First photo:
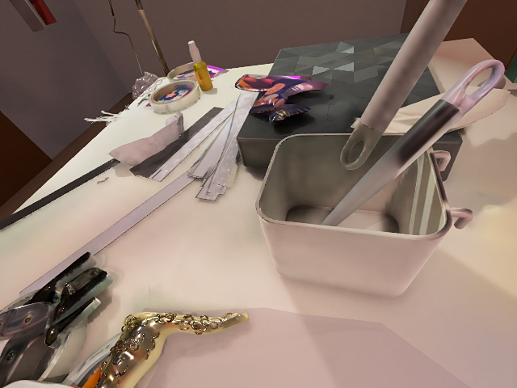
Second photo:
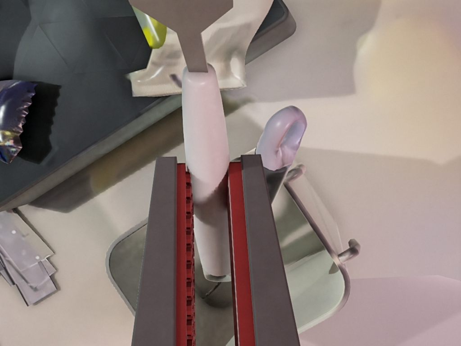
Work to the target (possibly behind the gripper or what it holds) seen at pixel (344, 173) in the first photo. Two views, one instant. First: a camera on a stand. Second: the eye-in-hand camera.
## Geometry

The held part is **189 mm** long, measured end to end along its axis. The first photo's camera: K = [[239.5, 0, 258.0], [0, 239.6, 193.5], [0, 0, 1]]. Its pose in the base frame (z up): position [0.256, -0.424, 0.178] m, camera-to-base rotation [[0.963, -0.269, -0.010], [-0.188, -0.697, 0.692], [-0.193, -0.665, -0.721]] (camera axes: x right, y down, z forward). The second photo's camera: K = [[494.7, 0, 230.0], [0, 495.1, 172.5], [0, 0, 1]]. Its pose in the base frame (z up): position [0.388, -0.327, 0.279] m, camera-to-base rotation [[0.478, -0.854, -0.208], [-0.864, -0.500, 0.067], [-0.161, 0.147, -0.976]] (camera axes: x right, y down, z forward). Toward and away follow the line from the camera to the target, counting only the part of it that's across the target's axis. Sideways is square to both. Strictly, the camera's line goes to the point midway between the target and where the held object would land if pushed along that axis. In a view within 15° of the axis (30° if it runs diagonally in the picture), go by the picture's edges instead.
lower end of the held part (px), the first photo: (345, 168)
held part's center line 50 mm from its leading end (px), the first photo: (402, 74)
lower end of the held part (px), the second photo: (220, 275)
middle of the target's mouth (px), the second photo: (222, 275)
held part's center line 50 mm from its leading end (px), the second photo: (216, 236)
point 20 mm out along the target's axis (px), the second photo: (213, 293)
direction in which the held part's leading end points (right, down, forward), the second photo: [0.01, 0.44, 0.90]
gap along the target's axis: 3.0 mm
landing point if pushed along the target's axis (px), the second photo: (221, 273)
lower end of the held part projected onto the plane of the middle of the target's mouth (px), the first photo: (345, 172)

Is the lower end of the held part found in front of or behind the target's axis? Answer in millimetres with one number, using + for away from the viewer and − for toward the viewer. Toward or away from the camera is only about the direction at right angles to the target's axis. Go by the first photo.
+1.1

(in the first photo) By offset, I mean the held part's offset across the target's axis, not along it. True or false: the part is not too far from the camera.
False

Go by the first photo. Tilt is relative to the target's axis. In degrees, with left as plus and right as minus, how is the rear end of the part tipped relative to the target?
-24°

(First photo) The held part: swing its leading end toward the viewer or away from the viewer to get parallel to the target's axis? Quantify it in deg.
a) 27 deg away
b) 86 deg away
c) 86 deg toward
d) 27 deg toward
a

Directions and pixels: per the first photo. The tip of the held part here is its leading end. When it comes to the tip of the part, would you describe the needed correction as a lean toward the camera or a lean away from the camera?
Away
